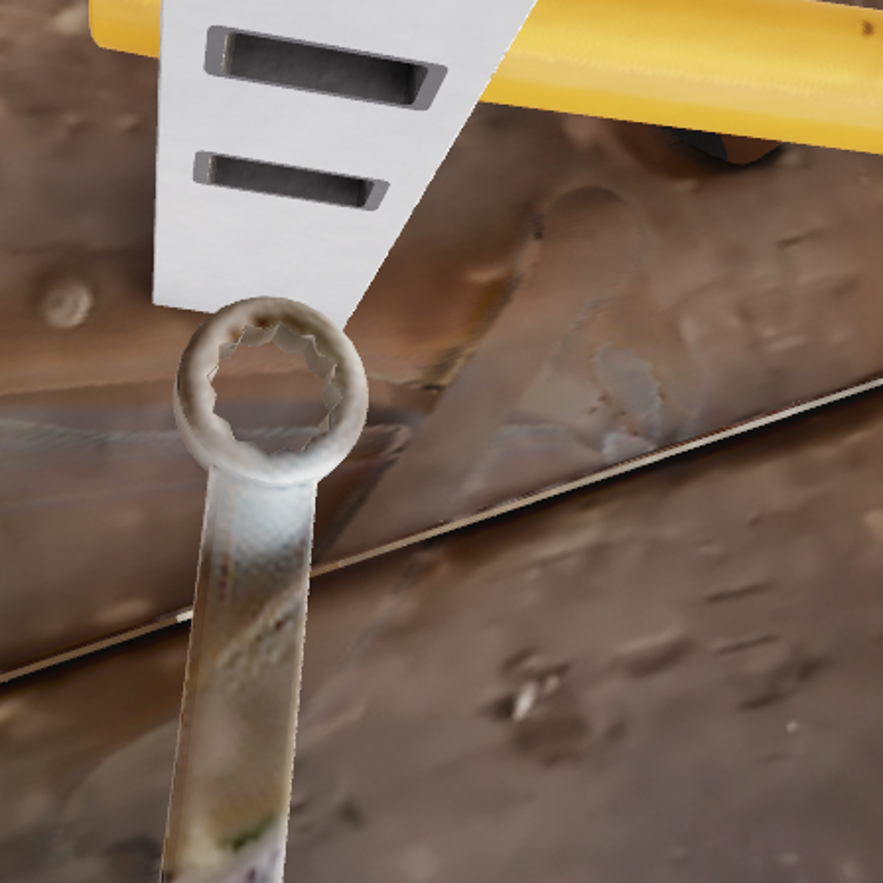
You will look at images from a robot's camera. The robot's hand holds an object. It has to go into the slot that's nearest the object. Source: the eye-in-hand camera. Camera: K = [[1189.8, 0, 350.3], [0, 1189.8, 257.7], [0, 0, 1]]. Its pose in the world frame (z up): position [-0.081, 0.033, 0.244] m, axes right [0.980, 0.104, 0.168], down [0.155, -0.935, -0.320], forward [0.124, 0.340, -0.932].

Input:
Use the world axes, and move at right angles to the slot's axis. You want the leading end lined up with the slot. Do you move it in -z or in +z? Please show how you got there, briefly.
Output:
Move right ≈ 1.7 mm, along [1.00, 0.00, 0.08]
Move away from the camera ≈ -5.7 mm, along [0.08, 0.00, -1.00]
z: 1.7 × 0.08 + -5.7 × -1.0 = 5.8 mm
Answer: +z
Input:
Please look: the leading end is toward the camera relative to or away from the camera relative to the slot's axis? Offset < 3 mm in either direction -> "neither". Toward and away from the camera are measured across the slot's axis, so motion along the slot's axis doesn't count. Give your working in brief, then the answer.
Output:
Leading end at (278, 306), slot at (323, 70)
Gap along the axis ≈ 29.2 mm
Pushed straight in, it lands at (306, 89)
Its miss has a component of 21.7 px away from the camera
Scale that way ≈ 3.79 px/mm
Offset = 21.7 / 3.79 = 5.7 mm
Answer: Away
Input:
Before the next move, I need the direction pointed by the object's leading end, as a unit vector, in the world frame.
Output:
[0.00, 1.00, -0.04]
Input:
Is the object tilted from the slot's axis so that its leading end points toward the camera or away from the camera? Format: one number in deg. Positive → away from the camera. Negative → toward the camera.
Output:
3
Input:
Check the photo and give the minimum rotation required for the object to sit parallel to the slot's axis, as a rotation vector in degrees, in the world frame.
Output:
[3, 0, 0]
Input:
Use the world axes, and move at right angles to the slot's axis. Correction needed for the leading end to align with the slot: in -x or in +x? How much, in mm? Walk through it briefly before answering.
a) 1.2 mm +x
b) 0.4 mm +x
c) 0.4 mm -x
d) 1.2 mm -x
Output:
Move right ≈ 1.7 mm, along [1.00, 0.00, 0.08]
Move away from the camera ≈ -5.7 mm, along [0.08, 0.00, -1.00]
x: 1.7 × 1.0 + -5.7 × 0.08 = 1.2 mm
Answer: a
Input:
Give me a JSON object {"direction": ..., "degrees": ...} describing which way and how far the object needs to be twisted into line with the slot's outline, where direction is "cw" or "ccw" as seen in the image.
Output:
{"direction": "ccw", "degrees": 3}
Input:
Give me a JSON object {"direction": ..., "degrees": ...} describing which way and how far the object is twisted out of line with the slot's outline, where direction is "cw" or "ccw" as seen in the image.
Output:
{"direction": "cw", "degrees": 3}
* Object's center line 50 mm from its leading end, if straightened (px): (218, 756)
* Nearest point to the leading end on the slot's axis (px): (294, 293)
